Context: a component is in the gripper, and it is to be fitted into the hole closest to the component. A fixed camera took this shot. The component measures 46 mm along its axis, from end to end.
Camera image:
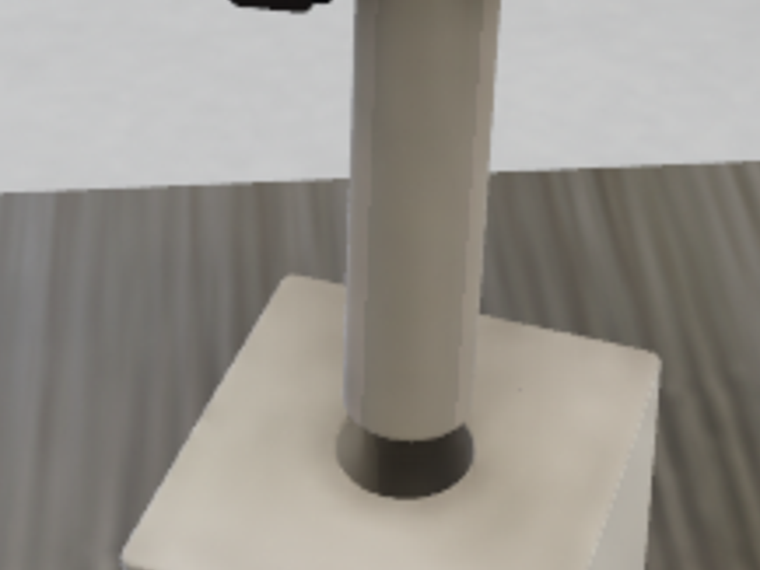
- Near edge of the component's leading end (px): (408, 444)
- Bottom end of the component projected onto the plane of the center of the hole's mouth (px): (408, 449)

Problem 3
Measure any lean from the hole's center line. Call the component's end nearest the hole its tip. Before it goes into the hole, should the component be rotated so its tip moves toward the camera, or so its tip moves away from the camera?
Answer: It should be rotated so its tip moves away from the camera.
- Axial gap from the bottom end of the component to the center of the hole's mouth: 4.2 mm
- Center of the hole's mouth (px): (404, 446)

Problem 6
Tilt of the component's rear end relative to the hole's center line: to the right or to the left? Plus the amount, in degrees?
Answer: Right, 4°

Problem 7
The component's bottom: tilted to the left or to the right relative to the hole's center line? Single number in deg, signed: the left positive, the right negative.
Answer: 4

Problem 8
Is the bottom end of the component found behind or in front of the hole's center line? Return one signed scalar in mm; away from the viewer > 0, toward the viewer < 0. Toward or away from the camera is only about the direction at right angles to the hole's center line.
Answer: -0.4
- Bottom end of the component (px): (407, 404)
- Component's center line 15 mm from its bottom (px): (416, 211)
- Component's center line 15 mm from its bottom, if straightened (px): (402, 230)
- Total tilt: 8°
